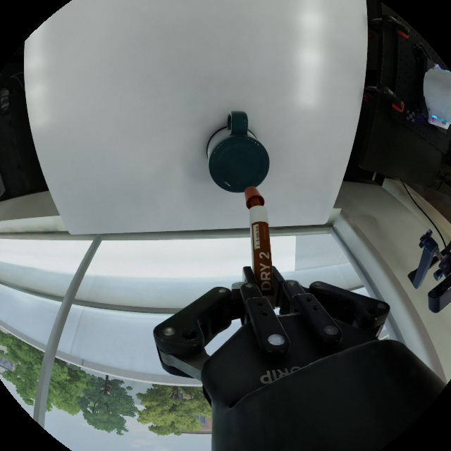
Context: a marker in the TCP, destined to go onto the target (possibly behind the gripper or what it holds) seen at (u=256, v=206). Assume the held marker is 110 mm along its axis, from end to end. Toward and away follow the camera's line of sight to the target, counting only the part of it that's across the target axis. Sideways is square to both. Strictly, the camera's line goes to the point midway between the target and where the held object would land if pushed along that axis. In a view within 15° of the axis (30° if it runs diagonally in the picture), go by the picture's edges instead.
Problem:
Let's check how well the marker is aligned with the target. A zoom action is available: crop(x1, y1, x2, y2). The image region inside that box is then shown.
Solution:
crop(200, 150, 300, 250)
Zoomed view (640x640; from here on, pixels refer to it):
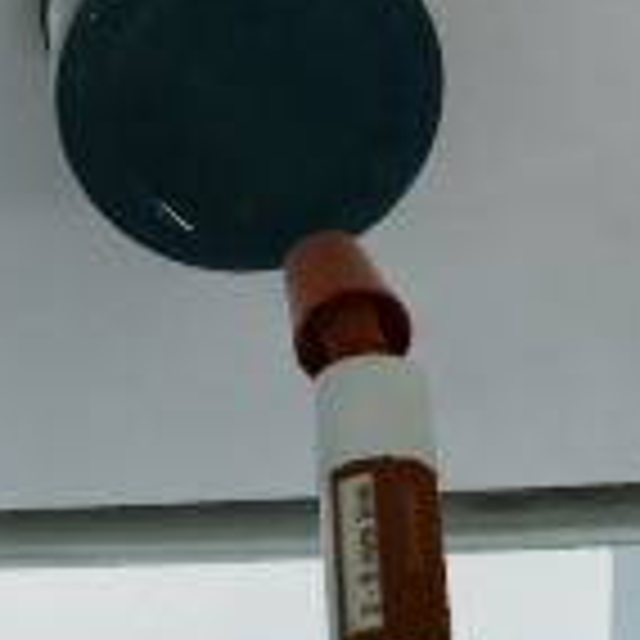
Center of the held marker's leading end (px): (369, 384)
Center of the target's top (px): (361, 358)
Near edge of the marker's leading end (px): (351, 354)
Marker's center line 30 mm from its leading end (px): (386, 571)
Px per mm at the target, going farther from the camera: 5.4
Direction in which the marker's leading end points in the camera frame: [0.00, -0.89, 0.46]
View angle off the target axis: 35 degrees
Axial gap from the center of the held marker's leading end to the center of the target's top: 4.6 mm
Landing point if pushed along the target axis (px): (362, 367)
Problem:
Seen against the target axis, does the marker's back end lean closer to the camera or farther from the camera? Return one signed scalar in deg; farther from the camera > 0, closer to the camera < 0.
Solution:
21
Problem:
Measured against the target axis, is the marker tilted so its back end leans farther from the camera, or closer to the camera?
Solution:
Farther
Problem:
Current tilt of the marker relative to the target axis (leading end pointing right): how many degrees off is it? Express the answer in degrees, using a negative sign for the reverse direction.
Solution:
13
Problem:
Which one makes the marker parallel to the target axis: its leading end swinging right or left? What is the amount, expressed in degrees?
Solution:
Left, 13 degrees
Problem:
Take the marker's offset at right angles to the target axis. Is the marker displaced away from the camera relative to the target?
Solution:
Yes
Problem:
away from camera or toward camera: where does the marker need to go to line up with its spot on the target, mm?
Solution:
toward camera, 1.5 mm
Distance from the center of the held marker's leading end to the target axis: 1.5 mm
